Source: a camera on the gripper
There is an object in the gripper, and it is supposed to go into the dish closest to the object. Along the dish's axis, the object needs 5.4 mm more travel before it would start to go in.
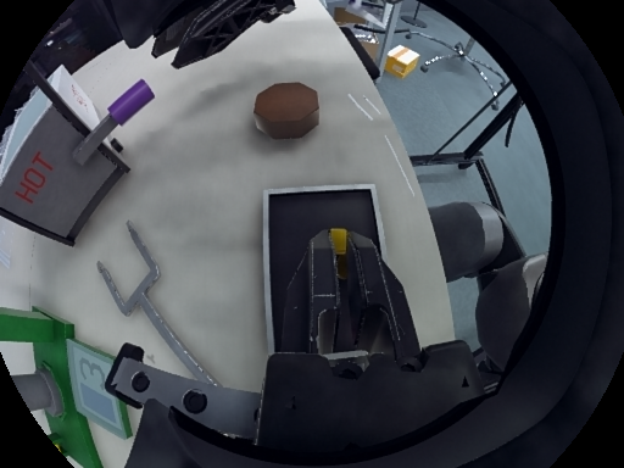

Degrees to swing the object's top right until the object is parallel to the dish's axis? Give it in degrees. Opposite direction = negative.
3
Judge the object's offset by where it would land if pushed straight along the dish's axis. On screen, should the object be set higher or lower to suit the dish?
lower
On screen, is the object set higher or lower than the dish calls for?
higher
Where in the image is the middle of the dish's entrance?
(327, 268)
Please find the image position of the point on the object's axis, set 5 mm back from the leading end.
(338, 241)
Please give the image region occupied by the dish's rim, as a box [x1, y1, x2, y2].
[267, 188, 391, 357]
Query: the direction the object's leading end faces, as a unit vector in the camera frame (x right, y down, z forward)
[0.04, 0.20, 0.98]
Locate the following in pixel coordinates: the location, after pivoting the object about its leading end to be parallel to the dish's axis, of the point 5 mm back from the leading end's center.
(338, 240)
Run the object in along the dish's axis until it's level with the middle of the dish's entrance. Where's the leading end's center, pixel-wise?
(336, 245)
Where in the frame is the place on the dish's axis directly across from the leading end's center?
(328, 266)
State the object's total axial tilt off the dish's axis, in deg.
6°
